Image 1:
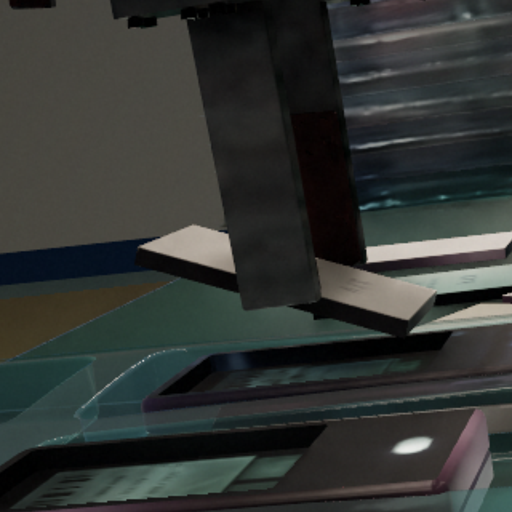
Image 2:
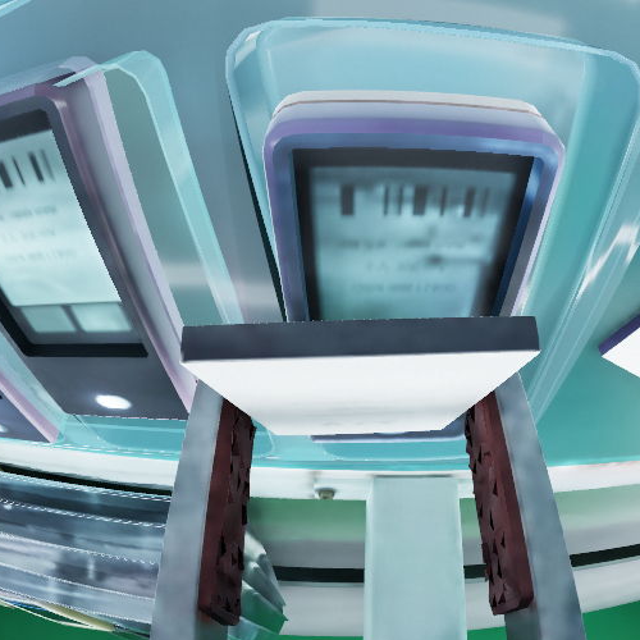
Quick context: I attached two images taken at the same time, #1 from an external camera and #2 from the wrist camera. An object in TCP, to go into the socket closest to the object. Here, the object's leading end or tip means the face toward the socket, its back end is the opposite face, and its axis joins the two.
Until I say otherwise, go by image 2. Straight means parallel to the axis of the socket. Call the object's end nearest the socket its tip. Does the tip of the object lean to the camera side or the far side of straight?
It leans to the camera side, by 21°.
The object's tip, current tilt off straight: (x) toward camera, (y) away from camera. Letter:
x
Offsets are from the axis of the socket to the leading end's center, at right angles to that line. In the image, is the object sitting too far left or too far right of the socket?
Left
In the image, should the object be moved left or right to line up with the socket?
Right
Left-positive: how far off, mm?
10.2 mm
